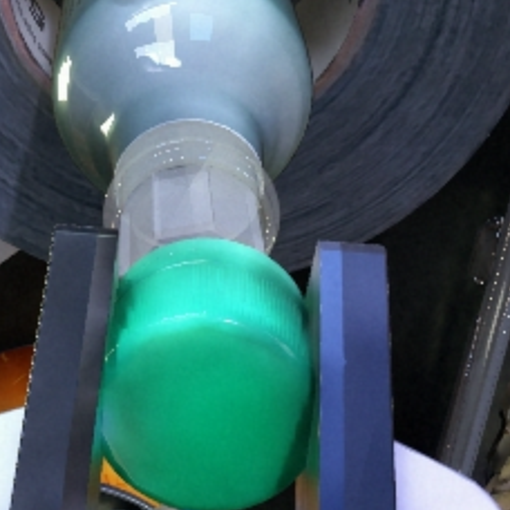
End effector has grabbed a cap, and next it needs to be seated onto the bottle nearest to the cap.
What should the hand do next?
Swing the cap's tail end 3° to the right and 6° further from the camera, pivoting on its leading end. Shift the cap 2.1 mm further from the camera. Then guide it straight on.
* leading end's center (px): (206, 330)
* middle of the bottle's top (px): (197, 288)
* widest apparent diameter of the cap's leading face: 206 px
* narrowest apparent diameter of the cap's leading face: 181 px
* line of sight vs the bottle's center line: 32°
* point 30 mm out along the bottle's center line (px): (208, 429)
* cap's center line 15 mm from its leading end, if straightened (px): (213, 405)
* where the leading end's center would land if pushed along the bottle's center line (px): (201, 274)
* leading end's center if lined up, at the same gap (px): (201, 345)
